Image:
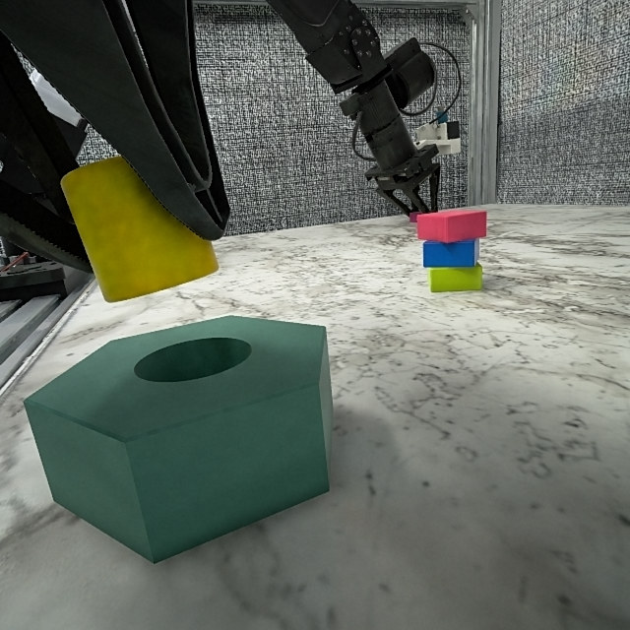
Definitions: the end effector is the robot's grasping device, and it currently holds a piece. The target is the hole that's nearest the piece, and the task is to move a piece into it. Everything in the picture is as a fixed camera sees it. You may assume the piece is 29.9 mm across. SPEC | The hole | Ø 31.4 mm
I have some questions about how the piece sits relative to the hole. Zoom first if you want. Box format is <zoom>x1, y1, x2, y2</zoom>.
<zoom>0, 140, 340, 480</zoom>
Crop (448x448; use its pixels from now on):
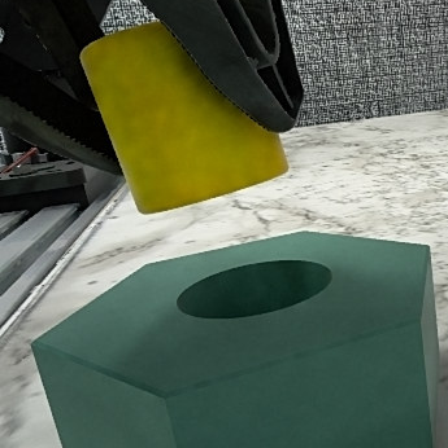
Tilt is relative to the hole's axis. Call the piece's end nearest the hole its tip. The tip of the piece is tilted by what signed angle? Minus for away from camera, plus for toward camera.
+7°
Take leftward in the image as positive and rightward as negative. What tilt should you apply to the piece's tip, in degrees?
8°
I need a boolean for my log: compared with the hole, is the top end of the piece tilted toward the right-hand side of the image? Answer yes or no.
no
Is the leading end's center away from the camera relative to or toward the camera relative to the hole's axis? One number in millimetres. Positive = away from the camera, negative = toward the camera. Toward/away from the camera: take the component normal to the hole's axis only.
2.7
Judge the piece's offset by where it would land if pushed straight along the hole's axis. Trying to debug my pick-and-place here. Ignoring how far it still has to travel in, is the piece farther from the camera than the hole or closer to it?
Farther
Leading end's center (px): [217, 192]
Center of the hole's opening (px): [256, 285]
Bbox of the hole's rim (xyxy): [177, 260, 332, 318]
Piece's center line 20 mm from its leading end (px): [183, 93]
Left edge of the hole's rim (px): [176, 301]
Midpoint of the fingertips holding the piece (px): [215, 134]
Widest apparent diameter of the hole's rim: 159 px
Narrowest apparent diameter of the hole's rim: 51 px
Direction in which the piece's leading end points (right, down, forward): [0.26, 0.94, 0.21]
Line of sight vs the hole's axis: 70 degrees
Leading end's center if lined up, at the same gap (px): [239, 191]
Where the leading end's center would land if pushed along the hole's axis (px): [235, 285]
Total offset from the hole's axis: 4.9 mm
